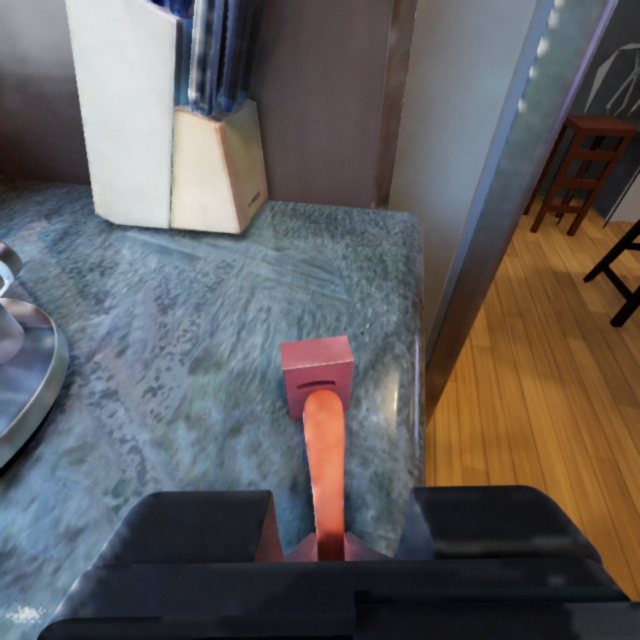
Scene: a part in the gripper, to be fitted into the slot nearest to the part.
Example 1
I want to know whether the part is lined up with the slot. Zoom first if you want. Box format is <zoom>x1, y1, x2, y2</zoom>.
<zoom>200, 310, 420, 530</zoom>
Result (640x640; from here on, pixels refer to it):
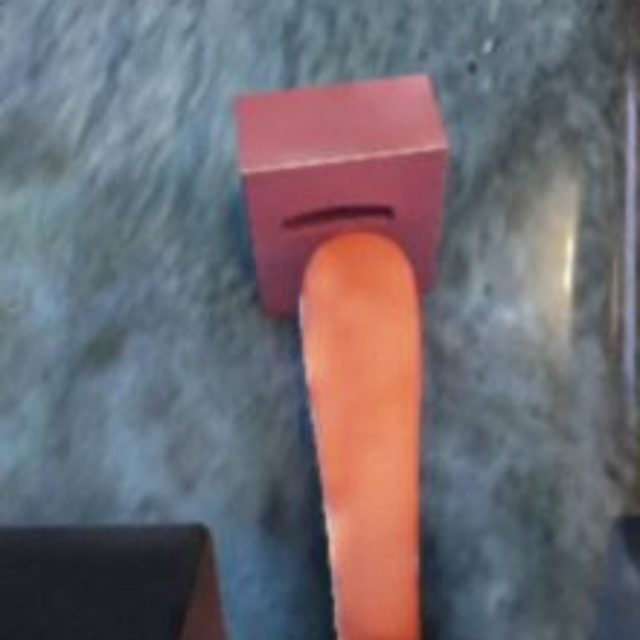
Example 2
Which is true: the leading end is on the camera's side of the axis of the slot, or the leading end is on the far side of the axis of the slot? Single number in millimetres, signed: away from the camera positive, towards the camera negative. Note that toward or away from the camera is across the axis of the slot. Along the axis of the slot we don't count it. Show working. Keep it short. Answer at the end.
Leading end at (357, 236), slot at (337, 219)
Gap along the axis ≈ 0.4 mm
Pushed straight in, it lands at (356, 235)
Its miss has a component of 19.5 px away from the camera
Scale that way ≈ 2.89 px/mm
Offset = 19.5 / 2.89 = 6.7 mm
Answer: 6.7
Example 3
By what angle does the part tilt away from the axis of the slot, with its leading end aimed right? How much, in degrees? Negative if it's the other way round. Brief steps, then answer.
Leading end at (357, 236)
50 mm back along its center line: (375, 511)
If it were straight, that would be at (405, 498)
The difference has a component of 31.9 px left
At about 6.14 px/mm, that's 31.9 / 6.14 = 5.2 mm
Its rear end leans asin(5.2 / 50) = 6° that way, so its leading end points right
Answer: 6
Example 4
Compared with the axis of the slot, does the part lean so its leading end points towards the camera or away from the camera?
Towards
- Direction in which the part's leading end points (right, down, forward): [-0.06, -0.76, 0.64]
